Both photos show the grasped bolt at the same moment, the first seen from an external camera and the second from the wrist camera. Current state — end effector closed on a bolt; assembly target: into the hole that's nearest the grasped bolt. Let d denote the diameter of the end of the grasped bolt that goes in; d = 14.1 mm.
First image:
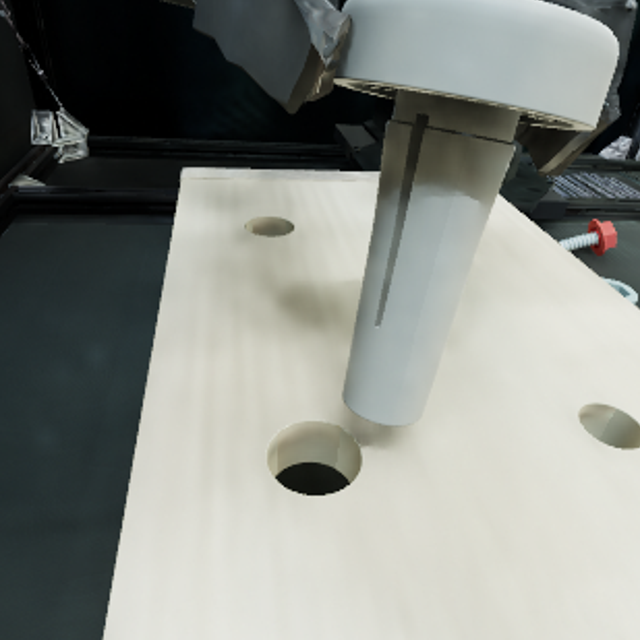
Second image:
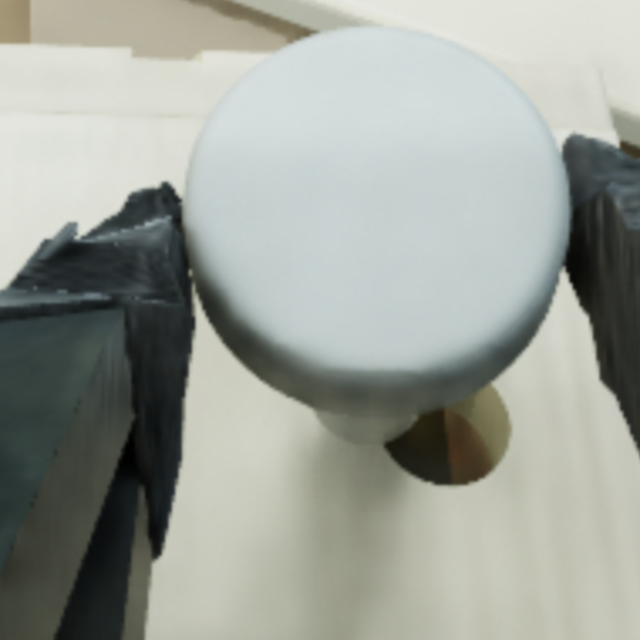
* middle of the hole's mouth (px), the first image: (314, 455)
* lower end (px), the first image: (382, 403)
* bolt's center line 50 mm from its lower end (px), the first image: (465, 72)
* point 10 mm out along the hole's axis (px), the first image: (318, 413)
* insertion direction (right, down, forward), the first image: [-0.08, 0.82, 0.57]
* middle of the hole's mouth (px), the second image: (443, 420)
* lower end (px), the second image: (366, 385)
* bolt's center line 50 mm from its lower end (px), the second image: (375, 214)
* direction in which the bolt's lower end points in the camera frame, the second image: [0.01, 0.54, 0.84]
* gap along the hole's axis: 1.02 cm
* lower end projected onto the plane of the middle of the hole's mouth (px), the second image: (355, 427)
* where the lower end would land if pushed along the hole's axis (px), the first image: (374, 445)
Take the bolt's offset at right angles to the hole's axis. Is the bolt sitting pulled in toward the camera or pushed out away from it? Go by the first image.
Pushed out away from the camera, 4.2 mm.
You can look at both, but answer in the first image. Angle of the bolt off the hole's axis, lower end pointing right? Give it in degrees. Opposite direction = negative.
-4.1
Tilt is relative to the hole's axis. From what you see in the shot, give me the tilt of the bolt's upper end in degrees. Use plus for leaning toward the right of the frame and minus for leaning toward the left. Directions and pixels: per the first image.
4.1°
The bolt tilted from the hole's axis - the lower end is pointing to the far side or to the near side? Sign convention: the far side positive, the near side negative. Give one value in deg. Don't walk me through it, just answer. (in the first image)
-12.3
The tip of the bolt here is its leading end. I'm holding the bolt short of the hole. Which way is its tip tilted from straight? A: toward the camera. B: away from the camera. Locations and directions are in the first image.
A
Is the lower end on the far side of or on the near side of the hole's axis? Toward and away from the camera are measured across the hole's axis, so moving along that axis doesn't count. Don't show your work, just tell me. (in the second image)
near side
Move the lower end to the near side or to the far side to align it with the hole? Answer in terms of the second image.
far side
